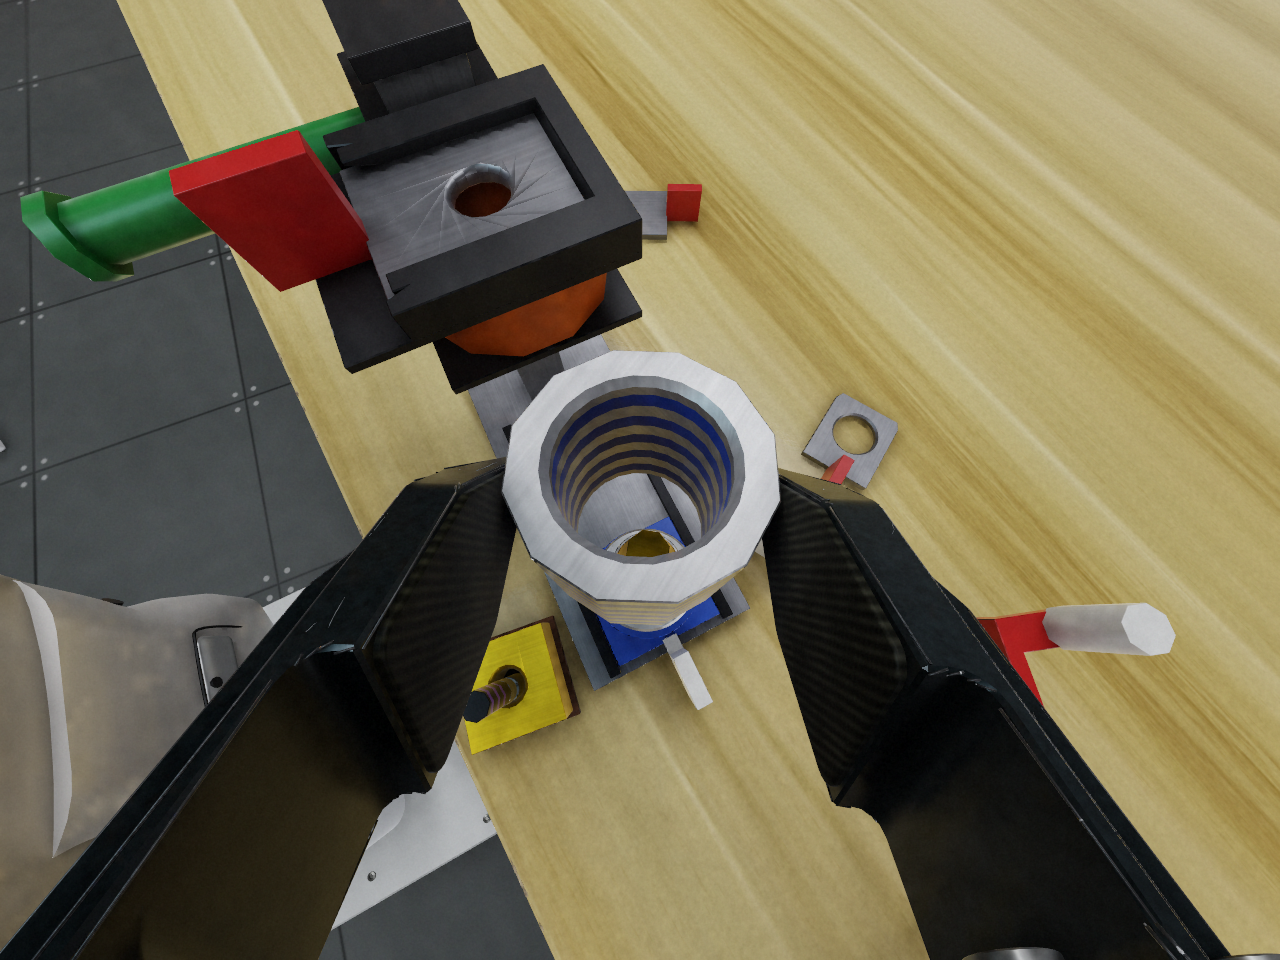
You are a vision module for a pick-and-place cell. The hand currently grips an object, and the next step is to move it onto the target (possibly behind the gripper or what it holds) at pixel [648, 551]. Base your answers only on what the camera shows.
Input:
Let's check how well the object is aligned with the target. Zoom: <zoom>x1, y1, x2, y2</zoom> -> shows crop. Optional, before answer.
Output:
<zoom>510, 370, 780, 640</zoom>
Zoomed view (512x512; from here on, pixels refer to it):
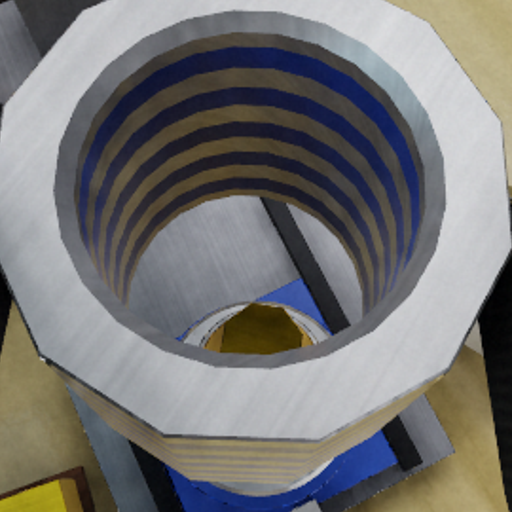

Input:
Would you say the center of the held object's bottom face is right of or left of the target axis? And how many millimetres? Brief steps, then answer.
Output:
Lower end at (245, 306), target at (261, 344)
Gap along the axis ≈ 6.4 mm
Pushed straight on, it lands at (245, 314)
Its miss has a component of 16.0 px left
Scale that way ≈ 6.96 px/mm
Offset = 16.0 / 6.96 = 2.3 mm
Final answer: Left, 2.3 mm

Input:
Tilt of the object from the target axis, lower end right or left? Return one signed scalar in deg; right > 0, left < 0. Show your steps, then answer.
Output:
Lower end at (245, 306)
30 mm back along its center line: (248, 229)
If it were straight, that would be at (243, 250)
The difference has a component of 4.6 px right
At about 9.63 px/mm, that's 4.6 / 9.63 = 0.5 mm
Its rear end leans asin(0.5 / 30) = 1° that way, so its lower end points left
Final answer: -1

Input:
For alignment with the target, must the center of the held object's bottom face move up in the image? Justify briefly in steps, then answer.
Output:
Lower end at (245, 306), target at (261, 344)
Gap along the axis ≈ 6.4 mm
Pushed straight on, it lands at (245, 314)
Its miss has a component of 29.2 px up in the image
Scale that way ≈ 6.93 px/mm
Offset = 29.2 / 6.93 = 4.2 mm
Final answer: No

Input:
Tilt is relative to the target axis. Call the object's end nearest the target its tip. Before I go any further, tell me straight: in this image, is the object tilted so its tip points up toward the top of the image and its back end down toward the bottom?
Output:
No

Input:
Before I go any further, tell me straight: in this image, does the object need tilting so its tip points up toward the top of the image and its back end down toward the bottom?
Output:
Yes
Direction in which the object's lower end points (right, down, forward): [-0.01, 0.38, 0.93]
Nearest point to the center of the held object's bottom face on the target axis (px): (262, 337)
